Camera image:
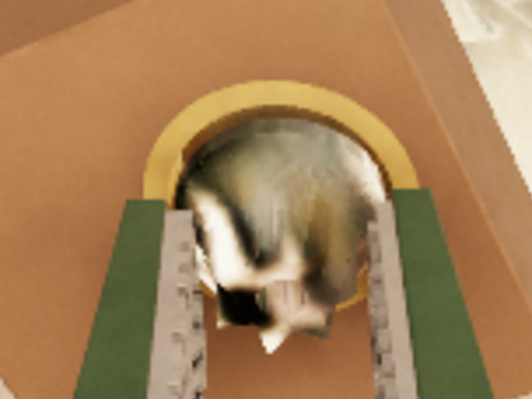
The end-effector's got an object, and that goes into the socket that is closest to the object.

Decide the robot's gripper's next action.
Tilt the object's tail end 7° left and 3° to the near side, pivoting on its leading end. Move the object 1.7 mm to the far side. Then push it straight in.
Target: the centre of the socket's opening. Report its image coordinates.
(282, 205)
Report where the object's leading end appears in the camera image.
(280, 207)
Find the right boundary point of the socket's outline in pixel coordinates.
(393, 226)
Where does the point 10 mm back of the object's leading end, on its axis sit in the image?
(281, 256)
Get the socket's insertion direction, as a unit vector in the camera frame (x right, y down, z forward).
[0.03, -0.56, 0.83]
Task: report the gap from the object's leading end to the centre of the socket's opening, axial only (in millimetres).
3.2
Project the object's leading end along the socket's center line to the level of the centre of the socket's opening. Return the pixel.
(282, 194)
